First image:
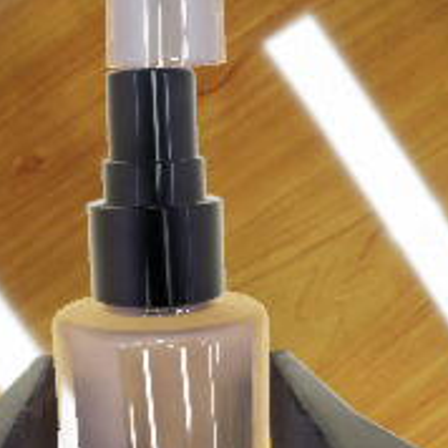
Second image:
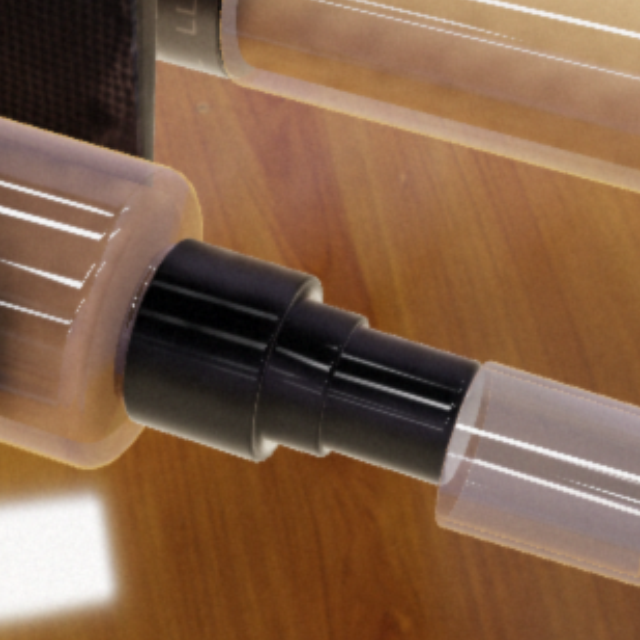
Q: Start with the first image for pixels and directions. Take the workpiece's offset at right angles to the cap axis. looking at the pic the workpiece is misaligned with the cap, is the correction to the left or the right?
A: to the right
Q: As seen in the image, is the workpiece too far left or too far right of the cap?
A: Too far left
